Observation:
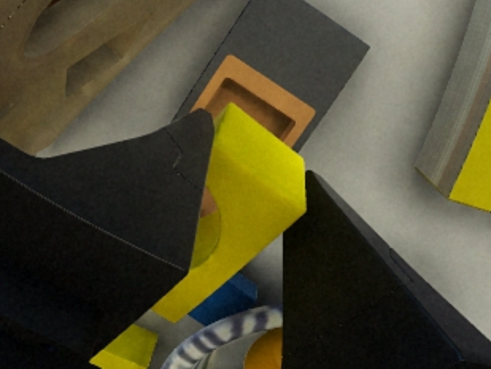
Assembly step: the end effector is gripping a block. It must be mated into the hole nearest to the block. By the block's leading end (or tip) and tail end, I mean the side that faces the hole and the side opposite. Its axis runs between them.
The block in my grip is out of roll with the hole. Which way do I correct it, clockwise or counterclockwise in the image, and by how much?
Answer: Counterclockwise, by 6°.
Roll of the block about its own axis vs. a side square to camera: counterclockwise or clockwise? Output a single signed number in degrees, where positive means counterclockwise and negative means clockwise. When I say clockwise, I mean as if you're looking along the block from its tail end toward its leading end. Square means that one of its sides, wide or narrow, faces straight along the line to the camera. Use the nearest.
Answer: -23
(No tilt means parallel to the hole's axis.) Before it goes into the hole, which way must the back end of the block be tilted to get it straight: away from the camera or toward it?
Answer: The back end must be tilted 9° toward the camera.
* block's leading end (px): (208, 194)
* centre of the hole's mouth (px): (217, 164)
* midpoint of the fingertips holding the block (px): (258, 153)
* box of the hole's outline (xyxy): [144, 75, 297, 241]
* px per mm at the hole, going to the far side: 2.4
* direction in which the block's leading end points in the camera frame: [0.09, -0.28, 0.96]
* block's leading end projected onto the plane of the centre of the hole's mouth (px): (218, 164)
